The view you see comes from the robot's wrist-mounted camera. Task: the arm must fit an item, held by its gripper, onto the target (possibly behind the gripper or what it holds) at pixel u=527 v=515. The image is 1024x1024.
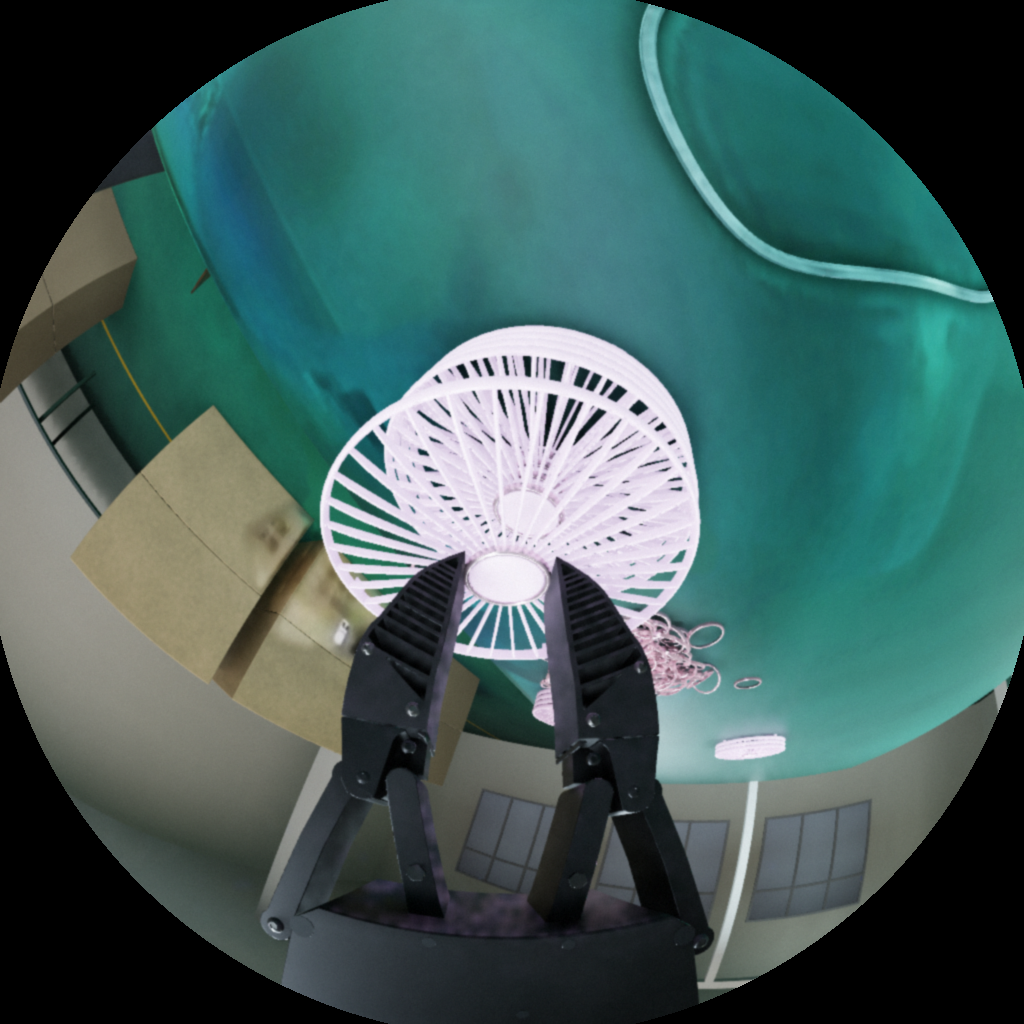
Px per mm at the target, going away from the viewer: 1.6
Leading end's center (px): [508, 556]
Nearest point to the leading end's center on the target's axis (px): [512, 561]
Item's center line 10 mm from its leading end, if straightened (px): [500, 578]
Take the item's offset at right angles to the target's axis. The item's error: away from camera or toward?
Toward the camera.
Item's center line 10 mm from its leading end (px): [507, 577]
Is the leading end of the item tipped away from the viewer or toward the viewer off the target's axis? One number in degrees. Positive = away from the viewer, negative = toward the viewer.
8
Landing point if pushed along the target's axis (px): [523, 511]
